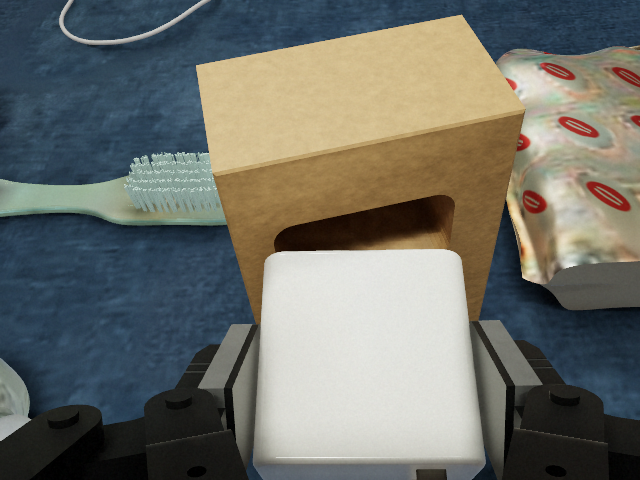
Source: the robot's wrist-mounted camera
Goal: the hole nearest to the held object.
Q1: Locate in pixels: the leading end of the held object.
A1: (361, 273)
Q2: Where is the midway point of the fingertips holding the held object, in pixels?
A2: (365, 366)
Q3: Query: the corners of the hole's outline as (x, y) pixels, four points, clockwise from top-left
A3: (270, 230), (457, 190), (448, 254), (283, 290)
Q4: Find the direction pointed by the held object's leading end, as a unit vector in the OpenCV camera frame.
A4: [0.01, -0.86, 0.50]
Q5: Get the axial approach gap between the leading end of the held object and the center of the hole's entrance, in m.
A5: 0.012
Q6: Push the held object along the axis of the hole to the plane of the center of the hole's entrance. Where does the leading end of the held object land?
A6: (350, 239)
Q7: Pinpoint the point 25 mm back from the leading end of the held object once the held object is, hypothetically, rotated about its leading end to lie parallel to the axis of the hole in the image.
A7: (388, 354)
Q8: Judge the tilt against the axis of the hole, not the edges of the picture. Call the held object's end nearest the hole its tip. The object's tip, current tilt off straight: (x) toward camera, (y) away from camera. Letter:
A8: x
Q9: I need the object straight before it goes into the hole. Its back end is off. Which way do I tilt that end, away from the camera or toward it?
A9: Toward the camera.
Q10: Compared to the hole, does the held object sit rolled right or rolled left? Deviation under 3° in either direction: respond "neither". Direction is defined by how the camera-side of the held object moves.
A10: neither
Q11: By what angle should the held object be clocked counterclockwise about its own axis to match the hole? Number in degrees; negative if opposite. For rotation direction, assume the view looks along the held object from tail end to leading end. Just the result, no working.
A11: +1
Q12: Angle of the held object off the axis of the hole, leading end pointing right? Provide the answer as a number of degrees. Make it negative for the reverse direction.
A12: +15
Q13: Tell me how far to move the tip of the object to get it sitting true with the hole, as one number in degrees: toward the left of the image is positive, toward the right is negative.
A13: 15°
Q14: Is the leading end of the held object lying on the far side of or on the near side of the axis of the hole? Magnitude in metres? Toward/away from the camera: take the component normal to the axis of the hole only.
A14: 0.004 m to the near side
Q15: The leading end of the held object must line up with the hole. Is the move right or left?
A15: Right
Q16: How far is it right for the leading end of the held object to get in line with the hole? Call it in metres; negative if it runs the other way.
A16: +0.004
